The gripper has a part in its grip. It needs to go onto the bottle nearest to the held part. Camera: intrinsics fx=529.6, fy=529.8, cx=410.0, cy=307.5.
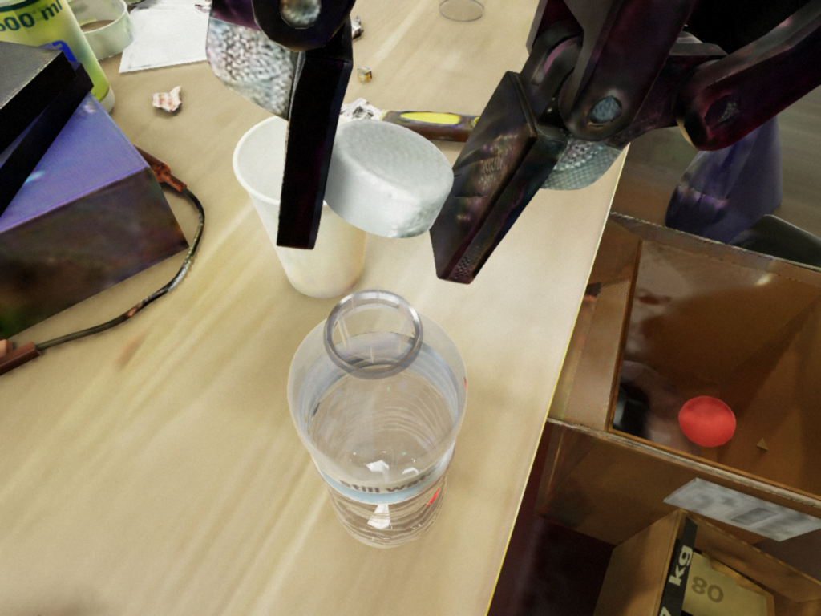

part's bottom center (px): x=378, y=196
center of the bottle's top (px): x=374, y=316
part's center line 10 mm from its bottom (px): x=392, y=156
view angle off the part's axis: 57 deg
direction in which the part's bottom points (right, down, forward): [-0.32, 0.66, 0.68]
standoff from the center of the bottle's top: 44.1 mm
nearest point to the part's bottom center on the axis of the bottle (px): x=367, y=200
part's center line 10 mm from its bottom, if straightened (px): x=377, y=159
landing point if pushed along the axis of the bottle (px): x=382, y=312
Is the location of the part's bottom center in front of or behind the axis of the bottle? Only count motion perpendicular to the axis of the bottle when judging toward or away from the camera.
behind
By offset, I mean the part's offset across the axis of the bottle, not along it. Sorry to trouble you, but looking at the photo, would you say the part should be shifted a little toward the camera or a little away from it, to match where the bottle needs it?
toward
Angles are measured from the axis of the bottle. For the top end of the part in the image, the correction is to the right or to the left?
left
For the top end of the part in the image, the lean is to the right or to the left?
right
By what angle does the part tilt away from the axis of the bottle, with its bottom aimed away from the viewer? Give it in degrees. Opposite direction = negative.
-9
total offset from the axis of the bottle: 2.6 mm
